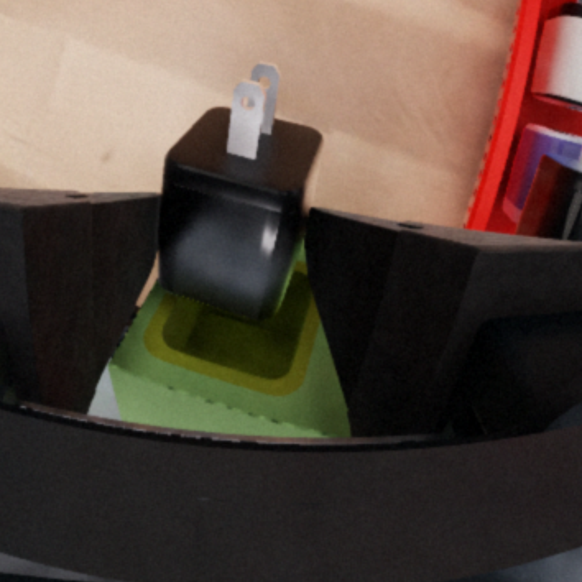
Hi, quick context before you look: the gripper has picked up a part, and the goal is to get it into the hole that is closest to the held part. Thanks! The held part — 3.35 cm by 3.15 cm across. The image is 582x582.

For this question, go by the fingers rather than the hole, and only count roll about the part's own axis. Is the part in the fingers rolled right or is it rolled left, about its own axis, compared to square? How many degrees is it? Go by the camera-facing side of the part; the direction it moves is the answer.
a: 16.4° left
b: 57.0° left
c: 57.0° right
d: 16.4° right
a

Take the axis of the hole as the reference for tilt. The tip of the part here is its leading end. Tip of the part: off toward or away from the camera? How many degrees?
Toward, 9.0°

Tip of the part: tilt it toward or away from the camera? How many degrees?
Away, 9.0°

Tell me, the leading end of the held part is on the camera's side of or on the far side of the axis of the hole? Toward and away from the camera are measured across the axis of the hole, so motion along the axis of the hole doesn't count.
far side

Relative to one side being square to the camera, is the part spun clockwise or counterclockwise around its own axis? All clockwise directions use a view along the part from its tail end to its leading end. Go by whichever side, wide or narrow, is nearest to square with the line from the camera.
clockwise

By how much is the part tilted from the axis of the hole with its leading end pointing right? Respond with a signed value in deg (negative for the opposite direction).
-1.4

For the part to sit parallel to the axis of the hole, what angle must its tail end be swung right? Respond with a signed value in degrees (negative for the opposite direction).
-1.4
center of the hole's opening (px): x=241, y=309
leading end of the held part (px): x=231, y=271
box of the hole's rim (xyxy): [154, 245, 317, 384]
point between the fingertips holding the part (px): x=236, y=211
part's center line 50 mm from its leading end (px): x=256, y=97
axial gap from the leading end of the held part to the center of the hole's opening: 2.5 mm
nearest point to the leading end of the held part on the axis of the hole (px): x=242, y=304
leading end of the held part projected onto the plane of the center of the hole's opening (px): x=230, y=277
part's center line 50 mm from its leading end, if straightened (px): x=248, y=114
